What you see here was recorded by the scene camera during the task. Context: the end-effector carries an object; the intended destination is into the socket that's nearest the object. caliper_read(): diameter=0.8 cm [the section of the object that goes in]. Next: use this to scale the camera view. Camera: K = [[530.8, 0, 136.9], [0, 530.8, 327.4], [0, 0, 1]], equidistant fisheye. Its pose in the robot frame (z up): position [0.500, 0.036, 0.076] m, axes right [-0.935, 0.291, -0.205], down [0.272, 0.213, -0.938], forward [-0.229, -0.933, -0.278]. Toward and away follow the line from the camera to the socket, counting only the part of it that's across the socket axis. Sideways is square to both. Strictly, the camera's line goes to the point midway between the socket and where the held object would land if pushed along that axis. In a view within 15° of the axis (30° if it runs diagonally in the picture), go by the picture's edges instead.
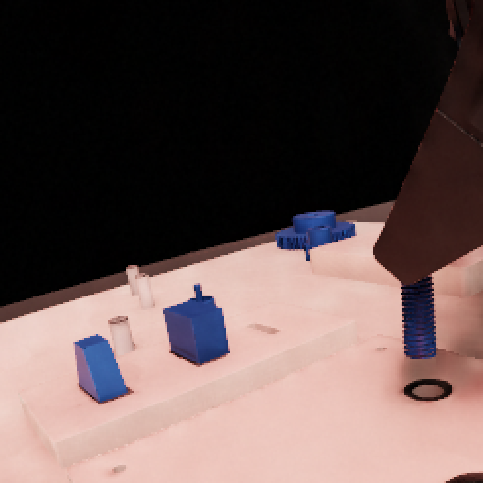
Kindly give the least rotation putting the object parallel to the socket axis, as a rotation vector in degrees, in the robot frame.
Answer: [-5, 4, 0]
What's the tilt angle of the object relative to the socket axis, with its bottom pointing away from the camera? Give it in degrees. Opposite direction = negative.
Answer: -6
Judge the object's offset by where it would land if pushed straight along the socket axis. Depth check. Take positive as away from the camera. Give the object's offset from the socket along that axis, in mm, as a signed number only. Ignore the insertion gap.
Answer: -9.9
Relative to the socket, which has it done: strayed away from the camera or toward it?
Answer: toward
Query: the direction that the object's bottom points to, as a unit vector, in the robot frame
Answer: [0.07, 0.08, -0.99]
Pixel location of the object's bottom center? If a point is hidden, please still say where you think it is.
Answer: (420, 354)
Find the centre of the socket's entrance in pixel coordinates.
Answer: (428, 389)
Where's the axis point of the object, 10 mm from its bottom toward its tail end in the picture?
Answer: (418, 312)
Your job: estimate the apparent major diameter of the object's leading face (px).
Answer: 33
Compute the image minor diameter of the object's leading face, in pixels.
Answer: 10
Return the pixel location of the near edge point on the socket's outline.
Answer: (428, 397)
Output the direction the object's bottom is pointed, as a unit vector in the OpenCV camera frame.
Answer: [0.16, 0.97, 0.19]
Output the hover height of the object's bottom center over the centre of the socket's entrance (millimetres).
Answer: 14.0
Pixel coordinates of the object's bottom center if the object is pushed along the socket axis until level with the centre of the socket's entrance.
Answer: (420, 407)
